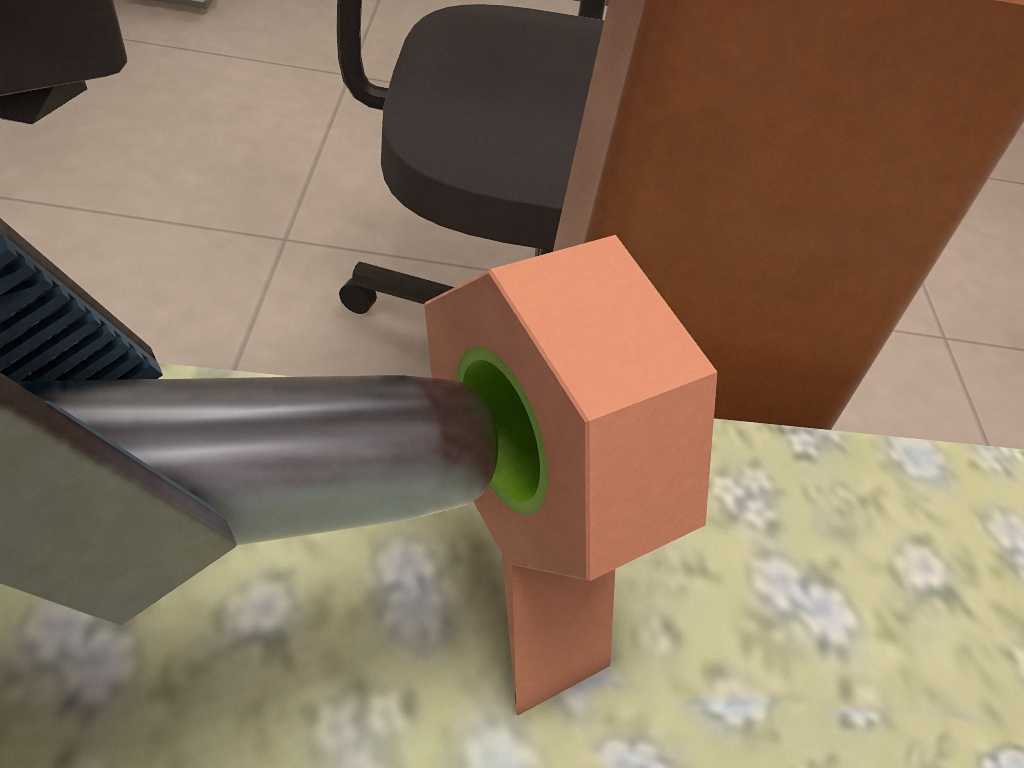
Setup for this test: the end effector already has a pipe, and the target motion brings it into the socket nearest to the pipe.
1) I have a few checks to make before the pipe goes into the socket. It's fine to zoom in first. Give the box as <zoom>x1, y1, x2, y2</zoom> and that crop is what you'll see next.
<zoom>40, 160, 630, 750</zoom>
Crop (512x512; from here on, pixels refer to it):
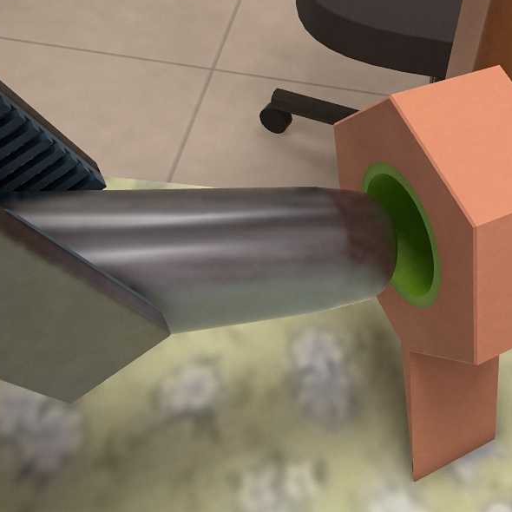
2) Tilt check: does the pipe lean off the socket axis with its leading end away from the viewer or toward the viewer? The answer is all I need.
Away
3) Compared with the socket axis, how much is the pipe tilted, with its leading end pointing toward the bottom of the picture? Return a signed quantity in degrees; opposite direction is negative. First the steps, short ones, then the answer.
Leading end at (364, 245)
50 mm back along its center line: (192, 259)
If it were straight, that would be at (184, 311)
The difference has a component of 44.3 px toward the top of the picture
At about 4.23 px/mm, that's 44.3 / 4.23 = 10.5 mm
Its rear end leans asin(10.5 / 50) = 12° that way, so its leading end points toward the bottom of the picture
Answer: 12
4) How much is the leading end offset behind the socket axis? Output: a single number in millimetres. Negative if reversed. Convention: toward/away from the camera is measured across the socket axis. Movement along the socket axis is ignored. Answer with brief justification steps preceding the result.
Leading end at (364, 245), socket at (398, 235)
Gap along the axis ≈ 11.3 mm
Pushed straight in, it lands at (399, 232)
Its miss has a component of 2.6 px toward the viewer
Scale that way ≈ 1.48 px/mm
Offset = 2.6 / 1.48 = 1.8 mm
Answer: -1.8
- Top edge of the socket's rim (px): (375, 174)
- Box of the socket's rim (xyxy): [366, 173, 433, 296]
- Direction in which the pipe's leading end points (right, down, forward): [0.75, -0.02, 0.67]
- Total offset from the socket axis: 1.9 mm
